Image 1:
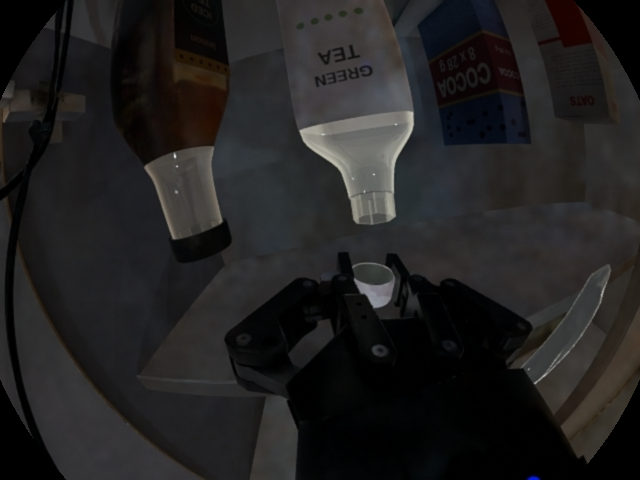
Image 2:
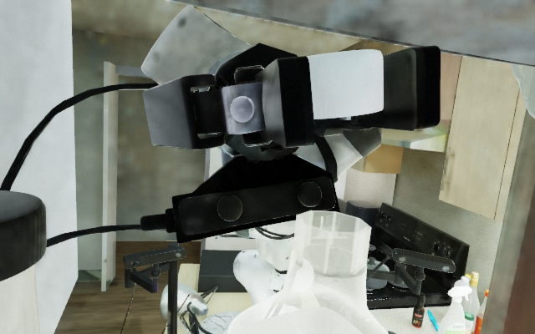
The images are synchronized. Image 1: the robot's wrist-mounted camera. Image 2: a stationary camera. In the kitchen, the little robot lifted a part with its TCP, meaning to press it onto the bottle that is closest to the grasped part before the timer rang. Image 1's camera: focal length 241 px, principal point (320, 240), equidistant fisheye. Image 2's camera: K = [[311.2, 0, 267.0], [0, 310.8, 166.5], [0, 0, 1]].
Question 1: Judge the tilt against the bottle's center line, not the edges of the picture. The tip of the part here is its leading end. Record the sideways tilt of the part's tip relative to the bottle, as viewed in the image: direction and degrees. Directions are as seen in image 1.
Right, 11.9°

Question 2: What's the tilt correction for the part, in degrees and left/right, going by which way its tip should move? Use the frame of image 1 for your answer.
11.9° left

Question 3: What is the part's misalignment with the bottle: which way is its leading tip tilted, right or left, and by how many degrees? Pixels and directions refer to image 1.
Right, 11.9 degrees

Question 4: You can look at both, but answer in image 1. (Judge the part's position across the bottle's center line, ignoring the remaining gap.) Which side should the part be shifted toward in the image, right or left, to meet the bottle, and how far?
Right, 4.8 mm

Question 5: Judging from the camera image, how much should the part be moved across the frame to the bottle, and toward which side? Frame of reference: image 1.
4.8 mm toward the right

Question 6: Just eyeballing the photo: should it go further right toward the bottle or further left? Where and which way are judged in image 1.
It should go further right.
